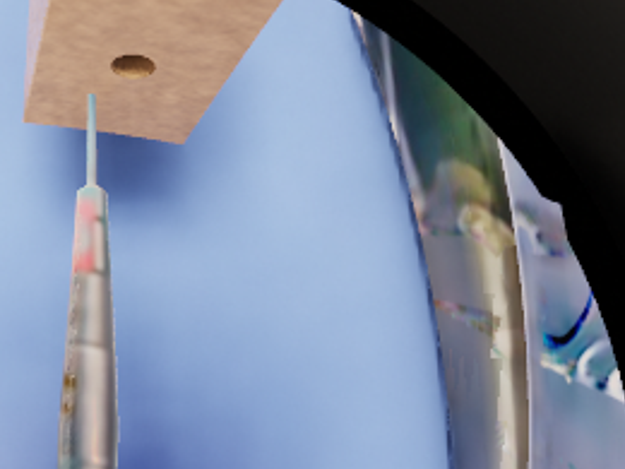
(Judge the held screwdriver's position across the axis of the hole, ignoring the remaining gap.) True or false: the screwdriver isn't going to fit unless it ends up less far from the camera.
True
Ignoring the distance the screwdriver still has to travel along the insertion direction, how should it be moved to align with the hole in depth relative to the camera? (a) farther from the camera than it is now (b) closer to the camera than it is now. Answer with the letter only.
b
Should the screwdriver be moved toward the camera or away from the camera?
toward the camera
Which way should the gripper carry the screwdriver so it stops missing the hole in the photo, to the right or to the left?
It should carry it to the right.
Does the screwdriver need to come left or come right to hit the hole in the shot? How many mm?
Right, 6.8 mm
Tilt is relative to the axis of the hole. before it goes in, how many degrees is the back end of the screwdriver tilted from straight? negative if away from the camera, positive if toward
-5.4°
